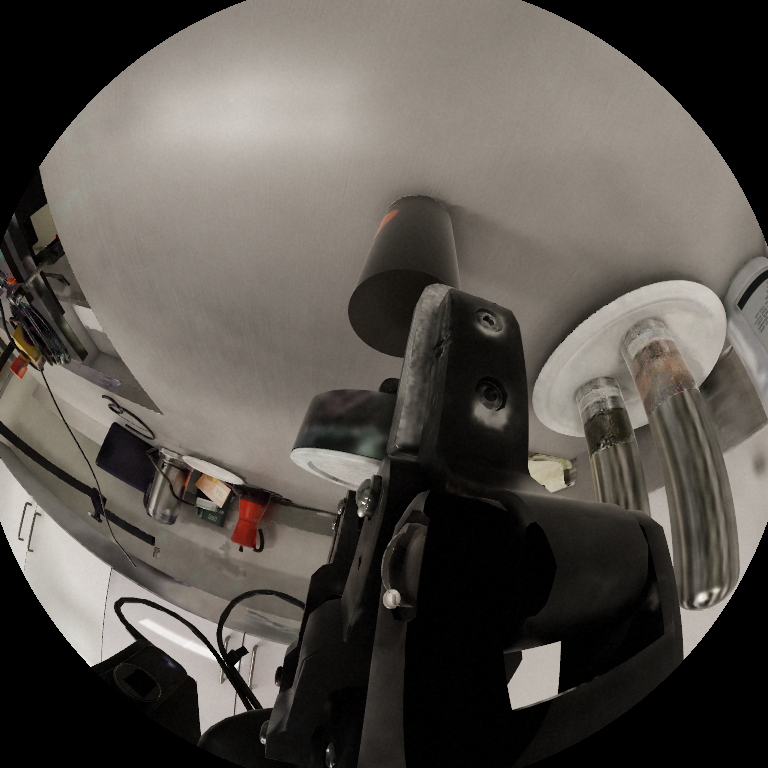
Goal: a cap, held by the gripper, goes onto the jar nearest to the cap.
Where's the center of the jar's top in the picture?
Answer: (405, 319)
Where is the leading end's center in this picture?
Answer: (390, 433)
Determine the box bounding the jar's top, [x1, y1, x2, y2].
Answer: [347, 269, 463, 358]
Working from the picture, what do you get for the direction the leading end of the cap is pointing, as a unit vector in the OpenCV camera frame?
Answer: [0.23, -0.84, 0.48]
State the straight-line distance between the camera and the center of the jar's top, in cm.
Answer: 9.8 cm
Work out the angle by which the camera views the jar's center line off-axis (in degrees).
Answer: 41°
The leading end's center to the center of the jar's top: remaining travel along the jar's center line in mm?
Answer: 44.9 mm
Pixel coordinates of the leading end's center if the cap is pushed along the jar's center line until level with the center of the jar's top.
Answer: (406, 312)
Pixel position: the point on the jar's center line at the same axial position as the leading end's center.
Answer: (388, 439)
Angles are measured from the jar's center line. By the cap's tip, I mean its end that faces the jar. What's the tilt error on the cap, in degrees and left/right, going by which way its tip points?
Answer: 5° right
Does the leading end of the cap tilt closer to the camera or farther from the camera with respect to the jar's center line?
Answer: closer
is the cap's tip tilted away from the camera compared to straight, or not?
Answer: no
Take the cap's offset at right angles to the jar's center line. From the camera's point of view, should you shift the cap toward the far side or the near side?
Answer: The far side
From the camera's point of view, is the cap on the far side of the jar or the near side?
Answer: The near side
